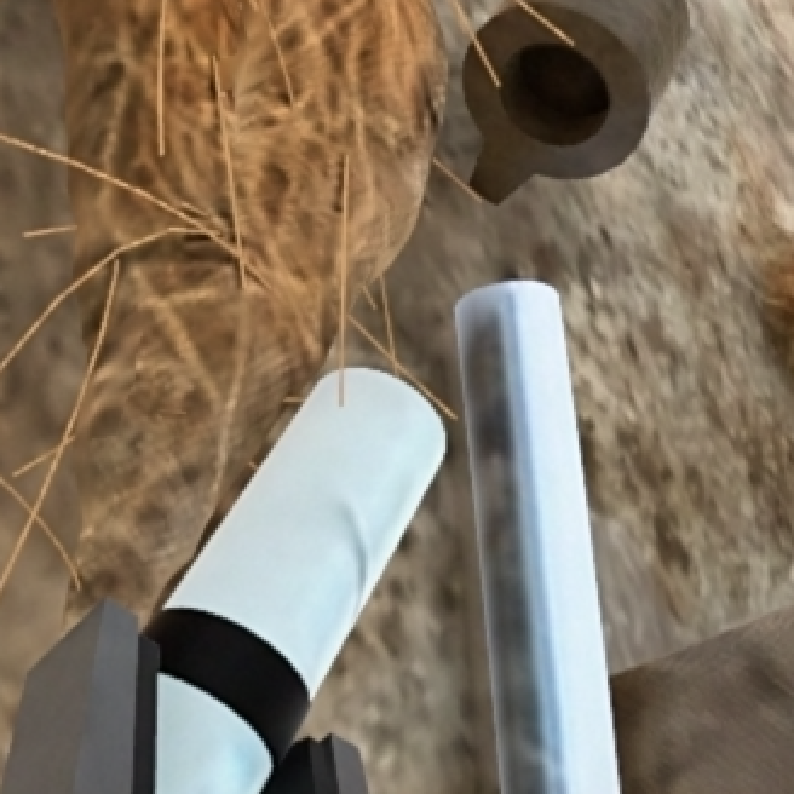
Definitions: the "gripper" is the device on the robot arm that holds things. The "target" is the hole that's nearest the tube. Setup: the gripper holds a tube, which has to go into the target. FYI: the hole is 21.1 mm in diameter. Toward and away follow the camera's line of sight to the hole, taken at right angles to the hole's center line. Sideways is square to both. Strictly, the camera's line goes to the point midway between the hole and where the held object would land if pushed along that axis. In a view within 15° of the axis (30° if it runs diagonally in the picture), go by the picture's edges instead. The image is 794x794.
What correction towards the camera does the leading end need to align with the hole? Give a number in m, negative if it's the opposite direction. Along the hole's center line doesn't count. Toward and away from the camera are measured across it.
0.0020
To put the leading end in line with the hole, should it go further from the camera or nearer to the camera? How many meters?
0.0020 m nearer
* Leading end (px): [378, 423]
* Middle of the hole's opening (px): [553, 95]
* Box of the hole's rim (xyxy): [498, 42, 609, 146]
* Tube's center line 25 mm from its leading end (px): [295, 559]
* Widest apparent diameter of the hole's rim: 117 px
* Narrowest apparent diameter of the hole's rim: 98 px
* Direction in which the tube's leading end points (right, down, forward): [0.39, -0.51, 0.77]
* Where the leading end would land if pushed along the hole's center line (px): [570, 117]
